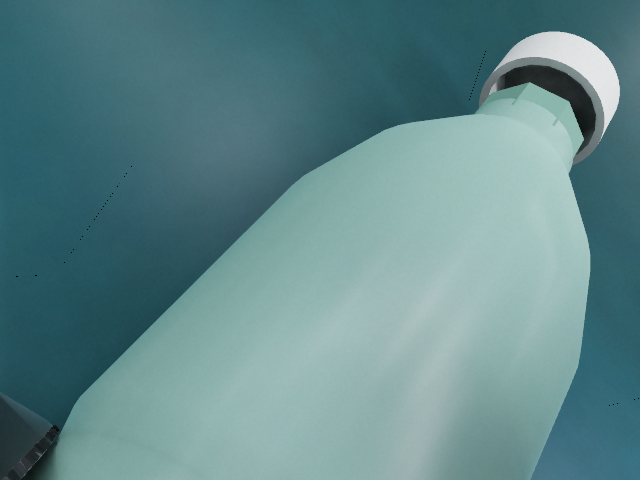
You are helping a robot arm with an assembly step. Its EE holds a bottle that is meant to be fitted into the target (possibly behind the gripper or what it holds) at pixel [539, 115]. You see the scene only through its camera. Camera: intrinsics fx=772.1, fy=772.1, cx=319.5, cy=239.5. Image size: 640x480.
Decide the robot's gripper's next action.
Move the bottle 1 mm away from the camera. Then slide it straight in.
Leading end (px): [529, 131]
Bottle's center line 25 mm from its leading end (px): [489, 188]
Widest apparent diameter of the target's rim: 112 px
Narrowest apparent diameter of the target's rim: 94 px
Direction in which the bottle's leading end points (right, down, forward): [0.51, -0.57, 0.65]
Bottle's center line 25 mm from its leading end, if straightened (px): [490, 190]
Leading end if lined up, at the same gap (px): [527, 133]
